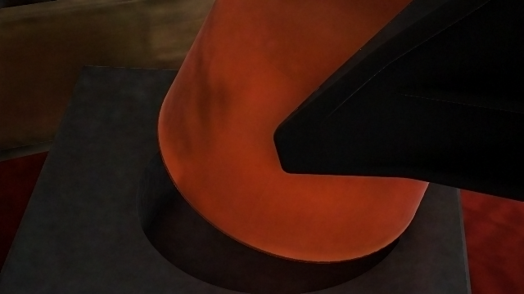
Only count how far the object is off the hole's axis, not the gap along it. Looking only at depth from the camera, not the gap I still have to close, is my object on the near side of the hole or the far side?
It's on the far side.
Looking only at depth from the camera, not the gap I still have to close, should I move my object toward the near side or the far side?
Toward the near side.
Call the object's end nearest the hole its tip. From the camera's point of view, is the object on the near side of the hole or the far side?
The far side.
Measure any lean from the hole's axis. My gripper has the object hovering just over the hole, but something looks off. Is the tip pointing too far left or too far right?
Too far left.
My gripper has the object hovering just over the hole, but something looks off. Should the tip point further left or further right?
Further right.
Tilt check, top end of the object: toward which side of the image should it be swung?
Left
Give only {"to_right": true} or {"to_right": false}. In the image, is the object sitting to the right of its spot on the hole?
{"to_right": true}
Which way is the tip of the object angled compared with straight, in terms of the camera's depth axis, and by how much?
Away from the camera, 9°
